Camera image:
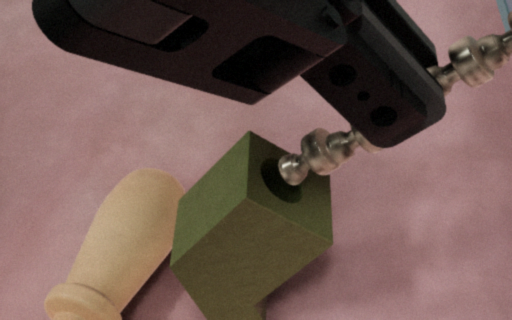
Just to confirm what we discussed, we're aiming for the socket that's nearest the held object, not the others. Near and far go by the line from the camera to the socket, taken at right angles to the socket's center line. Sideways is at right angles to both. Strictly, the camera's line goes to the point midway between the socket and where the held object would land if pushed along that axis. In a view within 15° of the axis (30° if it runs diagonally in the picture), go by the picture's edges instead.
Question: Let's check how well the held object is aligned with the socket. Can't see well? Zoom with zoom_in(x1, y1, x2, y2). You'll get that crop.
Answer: zoom_in(220, 50, 380, 210)
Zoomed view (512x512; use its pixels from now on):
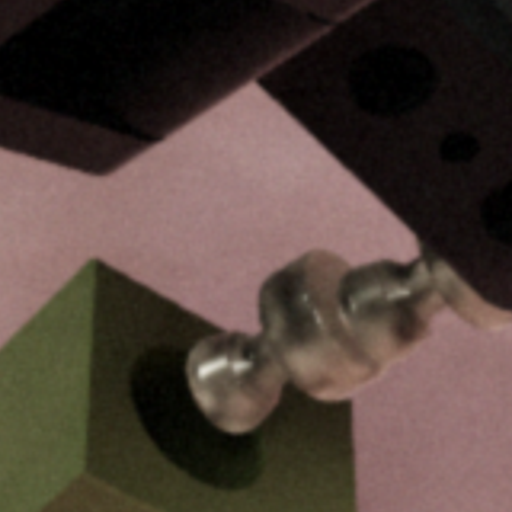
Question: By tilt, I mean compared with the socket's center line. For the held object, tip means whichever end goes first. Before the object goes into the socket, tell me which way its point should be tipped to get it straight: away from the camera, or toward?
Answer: Away
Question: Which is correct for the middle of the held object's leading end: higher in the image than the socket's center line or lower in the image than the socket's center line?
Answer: Higher
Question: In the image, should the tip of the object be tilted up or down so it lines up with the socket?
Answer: down
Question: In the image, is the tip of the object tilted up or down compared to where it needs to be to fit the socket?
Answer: up
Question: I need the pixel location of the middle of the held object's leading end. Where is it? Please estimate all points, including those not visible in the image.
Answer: (210, 394)
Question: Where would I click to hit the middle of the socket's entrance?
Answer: (198, 416)
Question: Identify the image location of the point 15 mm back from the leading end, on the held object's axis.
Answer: (339, 318)
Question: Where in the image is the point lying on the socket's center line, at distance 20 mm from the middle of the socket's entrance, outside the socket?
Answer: (339, 290)
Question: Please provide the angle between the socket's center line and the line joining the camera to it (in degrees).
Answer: 55.1
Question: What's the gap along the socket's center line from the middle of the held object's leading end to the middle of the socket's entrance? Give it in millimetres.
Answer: 2 mm
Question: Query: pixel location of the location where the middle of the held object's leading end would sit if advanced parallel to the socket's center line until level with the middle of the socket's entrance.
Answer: (200, 403)
